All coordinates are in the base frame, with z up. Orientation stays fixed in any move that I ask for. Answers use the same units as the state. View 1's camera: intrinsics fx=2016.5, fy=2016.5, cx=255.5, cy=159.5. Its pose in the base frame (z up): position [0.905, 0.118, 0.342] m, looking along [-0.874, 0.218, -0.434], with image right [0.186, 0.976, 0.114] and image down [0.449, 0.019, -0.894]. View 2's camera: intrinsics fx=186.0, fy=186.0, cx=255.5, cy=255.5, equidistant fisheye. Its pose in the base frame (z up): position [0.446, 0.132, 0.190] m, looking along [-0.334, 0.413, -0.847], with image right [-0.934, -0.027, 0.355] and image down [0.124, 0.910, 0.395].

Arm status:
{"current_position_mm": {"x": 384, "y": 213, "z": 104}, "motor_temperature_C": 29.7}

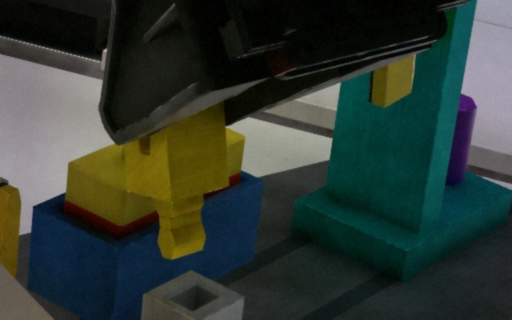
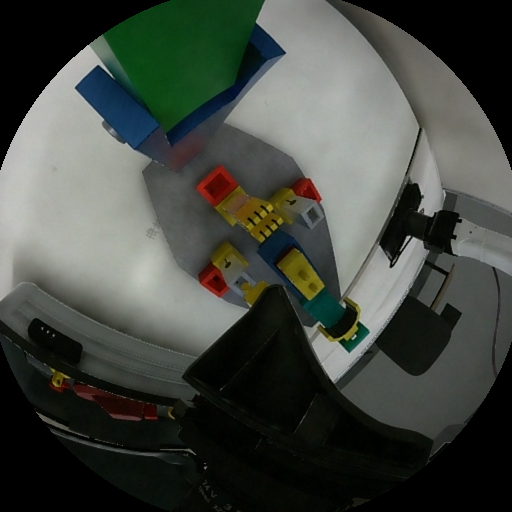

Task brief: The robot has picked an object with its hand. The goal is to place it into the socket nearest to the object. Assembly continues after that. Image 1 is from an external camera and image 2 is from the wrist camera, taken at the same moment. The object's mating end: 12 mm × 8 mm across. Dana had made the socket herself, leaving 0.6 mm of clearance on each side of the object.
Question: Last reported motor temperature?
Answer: 29.7 C

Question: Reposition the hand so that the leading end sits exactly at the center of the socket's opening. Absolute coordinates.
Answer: {"x": 383, "y": 218, "z": 90}
